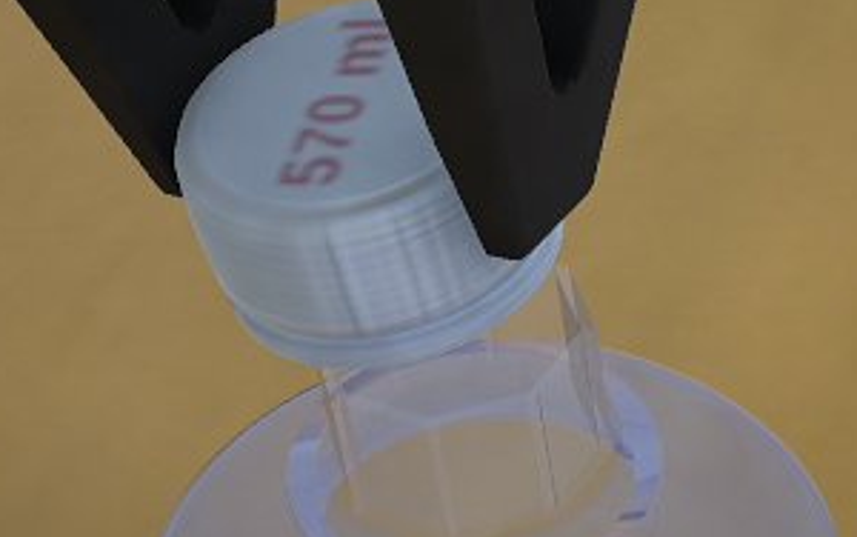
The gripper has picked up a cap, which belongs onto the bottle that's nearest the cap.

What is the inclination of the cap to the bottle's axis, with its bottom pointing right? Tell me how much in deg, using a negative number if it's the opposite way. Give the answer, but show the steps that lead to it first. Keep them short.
Bottom at (397, 253)
10 mm back along its center line: (370, 172)
If it were straight, that would be at (380, 167)
The difference has a component of 10.7 px left
At about 11.0 px/mm, that's 10.7 / 11.0 = 1.0 mm
Its rear end leans asin(1.0 / 10) = 6° that way, so its bottom points right
Answer: 6
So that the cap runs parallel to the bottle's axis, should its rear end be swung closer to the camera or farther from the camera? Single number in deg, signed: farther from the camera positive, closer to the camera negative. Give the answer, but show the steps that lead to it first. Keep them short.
Bottom at (397, 253)
10 mm back along its center line: (370, 172)
If it were straight, that would be at (380, 167)
The difference has a component of 2.5 px closer to the camera
At about 6.44 px/mm, that's 2.5 / 6.44 = 0.4 mm
Its rear end leans asin(0.4 / 10) = 2° that way, so its bottom points farther from the camera
Answer: 2
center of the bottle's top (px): (451, 330)
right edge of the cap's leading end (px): (563, 209)
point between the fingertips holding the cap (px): (375, 198)
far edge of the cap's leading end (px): (377, 149)
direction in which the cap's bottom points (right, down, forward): [0.19, 0.73, 0.66]
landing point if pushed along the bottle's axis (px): (412, 335)
